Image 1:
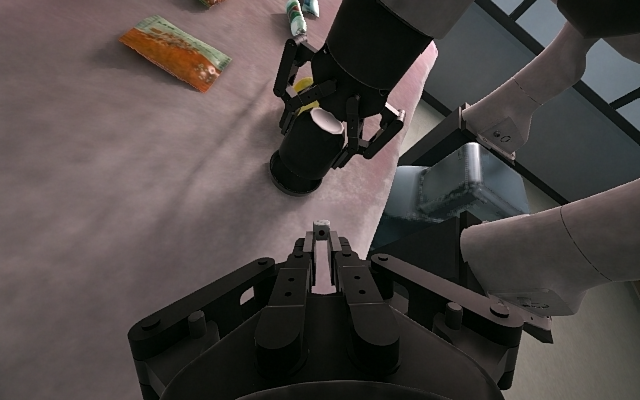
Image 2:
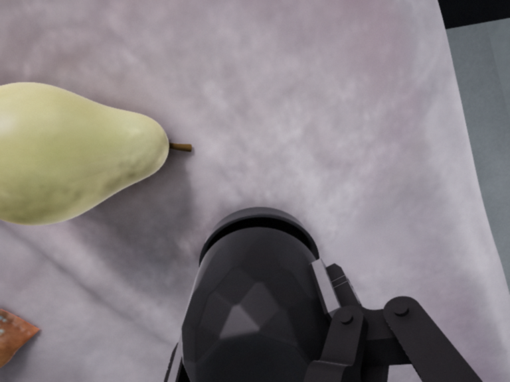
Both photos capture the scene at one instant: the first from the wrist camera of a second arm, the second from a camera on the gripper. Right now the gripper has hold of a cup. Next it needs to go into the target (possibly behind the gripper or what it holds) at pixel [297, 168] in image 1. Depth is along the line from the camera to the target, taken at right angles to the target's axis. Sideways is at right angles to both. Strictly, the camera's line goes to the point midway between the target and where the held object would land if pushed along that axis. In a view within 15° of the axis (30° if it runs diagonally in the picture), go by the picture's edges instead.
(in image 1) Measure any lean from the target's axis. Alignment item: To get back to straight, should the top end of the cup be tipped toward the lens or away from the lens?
The top end should be tipped 9° toward the lens.

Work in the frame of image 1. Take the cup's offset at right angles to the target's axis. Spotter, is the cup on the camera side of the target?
No

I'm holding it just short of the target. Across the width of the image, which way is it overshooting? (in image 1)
To the right.
